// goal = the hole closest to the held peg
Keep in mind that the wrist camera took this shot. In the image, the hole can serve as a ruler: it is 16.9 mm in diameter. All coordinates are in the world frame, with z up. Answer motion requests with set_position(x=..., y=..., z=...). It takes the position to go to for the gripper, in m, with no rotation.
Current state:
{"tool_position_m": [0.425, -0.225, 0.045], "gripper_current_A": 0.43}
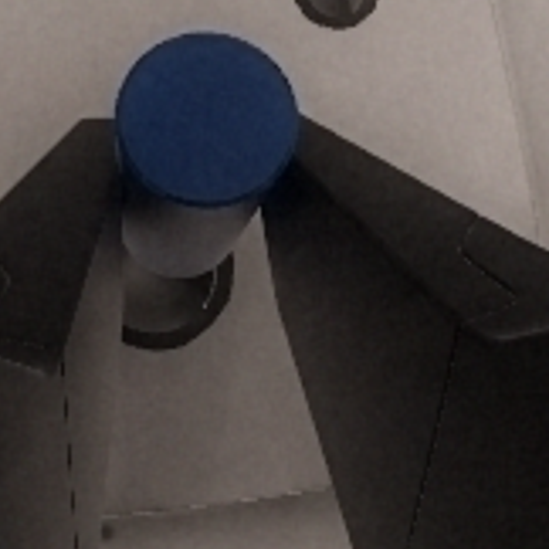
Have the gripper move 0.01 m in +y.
set_position(x=0.425, y=-0.215, z=0.045)
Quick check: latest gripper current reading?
0.43 A
